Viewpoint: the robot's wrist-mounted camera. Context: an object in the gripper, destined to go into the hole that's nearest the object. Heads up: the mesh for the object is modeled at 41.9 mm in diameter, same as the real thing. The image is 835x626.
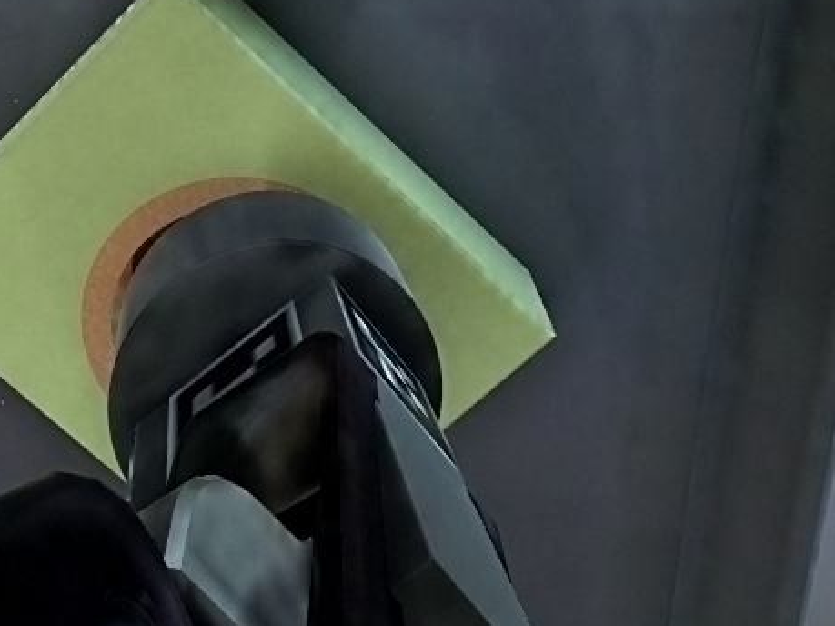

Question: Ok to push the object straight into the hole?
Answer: No. Swing the object's tail end 7.5 deg left and 7.0 deg away from the camera, pivoting on its leading end. Move the object 4 mm left and 14 mm away from the camera. Then slide it straight in.
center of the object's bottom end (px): (265, 330)
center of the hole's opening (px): (240, 326)
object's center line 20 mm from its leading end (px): (280, 409)
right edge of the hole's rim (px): (371, 343)
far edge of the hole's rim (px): (227, 440)
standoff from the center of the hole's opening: 21 mm
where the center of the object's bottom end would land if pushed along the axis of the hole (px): (272, 255)
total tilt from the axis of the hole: 10.2 deg
